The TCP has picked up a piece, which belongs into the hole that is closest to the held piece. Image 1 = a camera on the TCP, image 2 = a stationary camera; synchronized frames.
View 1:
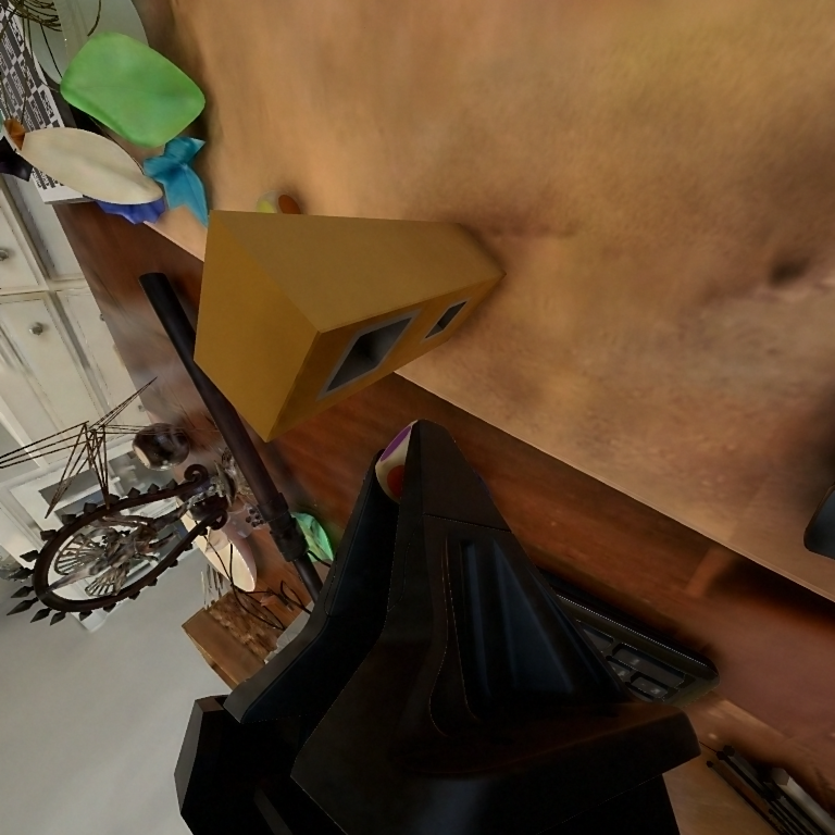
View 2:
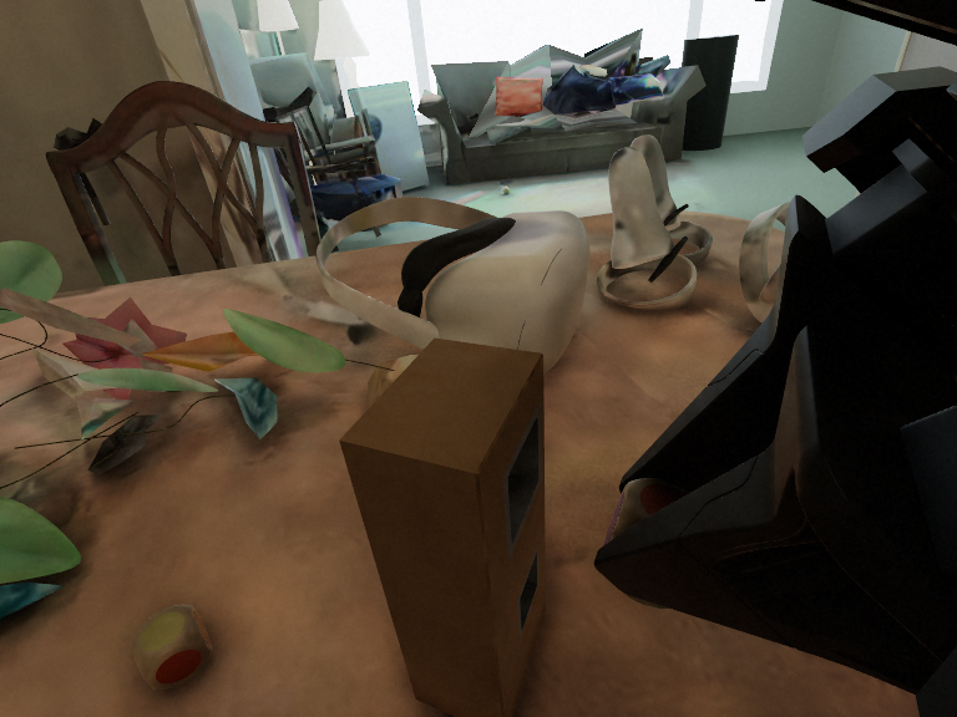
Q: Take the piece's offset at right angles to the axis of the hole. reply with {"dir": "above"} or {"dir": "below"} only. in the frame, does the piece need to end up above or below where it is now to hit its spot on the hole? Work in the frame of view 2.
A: {"dir": "above"}

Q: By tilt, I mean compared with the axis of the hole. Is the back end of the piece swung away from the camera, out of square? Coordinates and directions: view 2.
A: Yes

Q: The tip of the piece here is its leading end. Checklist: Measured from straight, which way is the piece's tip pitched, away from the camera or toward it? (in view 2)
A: The tip is pitched 7° toward the camera.

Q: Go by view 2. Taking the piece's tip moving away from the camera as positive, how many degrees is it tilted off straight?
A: -7°

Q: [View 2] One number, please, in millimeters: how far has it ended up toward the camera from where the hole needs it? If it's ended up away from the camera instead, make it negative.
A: +12.5 mm

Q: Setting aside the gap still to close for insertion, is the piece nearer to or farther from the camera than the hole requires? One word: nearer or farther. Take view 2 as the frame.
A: nearer

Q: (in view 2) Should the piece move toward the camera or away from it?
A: away

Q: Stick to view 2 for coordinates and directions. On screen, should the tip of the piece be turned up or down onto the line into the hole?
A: down
